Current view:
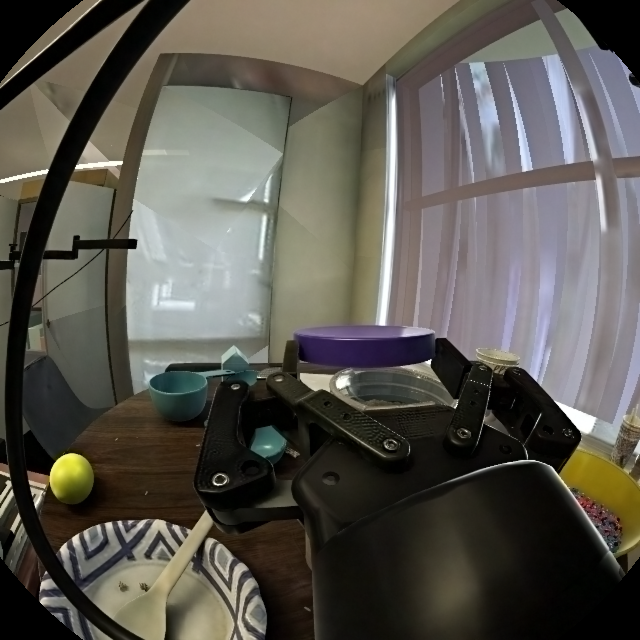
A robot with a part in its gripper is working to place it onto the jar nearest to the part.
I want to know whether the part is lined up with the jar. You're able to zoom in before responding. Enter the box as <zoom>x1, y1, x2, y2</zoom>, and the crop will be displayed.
<zoom>180, 220, 540, 580</zoom>
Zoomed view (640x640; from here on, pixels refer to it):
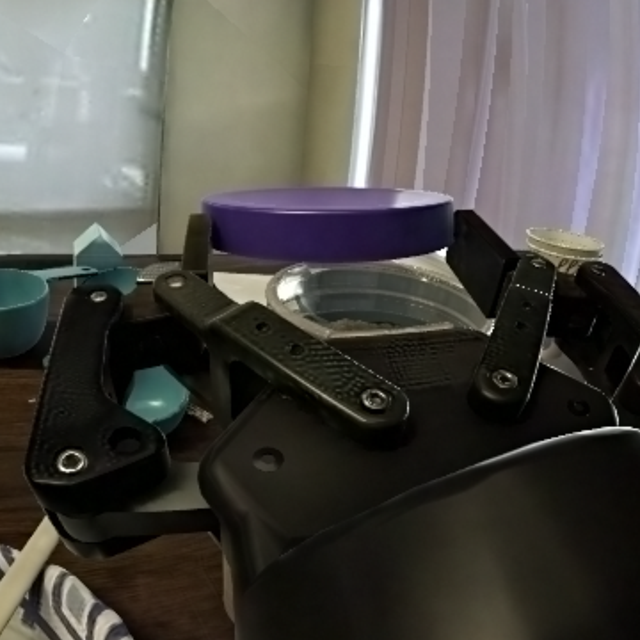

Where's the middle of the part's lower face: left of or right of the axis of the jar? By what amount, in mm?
Left, 24 mm

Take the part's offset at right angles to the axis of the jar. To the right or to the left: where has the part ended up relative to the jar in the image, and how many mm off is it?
To the left, 24 mm

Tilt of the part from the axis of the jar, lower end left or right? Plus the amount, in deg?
Right, 6.7 degrees

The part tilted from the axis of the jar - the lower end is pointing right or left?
Right

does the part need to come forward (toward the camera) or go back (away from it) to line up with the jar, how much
forward, 5 mm

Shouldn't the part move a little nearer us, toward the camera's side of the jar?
Yes

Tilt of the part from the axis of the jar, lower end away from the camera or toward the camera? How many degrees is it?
Toward, 3.8 degrees

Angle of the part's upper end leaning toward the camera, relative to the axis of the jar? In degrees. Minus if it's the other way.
-3.8
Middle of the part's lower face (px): [327, 234]
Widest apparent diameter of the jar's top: 227 px
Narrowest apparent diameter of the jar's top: 81 px
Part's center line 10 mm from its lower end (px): [327, 208]
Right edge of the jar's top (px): [494, 305]
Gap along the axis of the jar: 18 mm
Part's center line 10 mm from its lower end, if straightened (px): [330, 208]
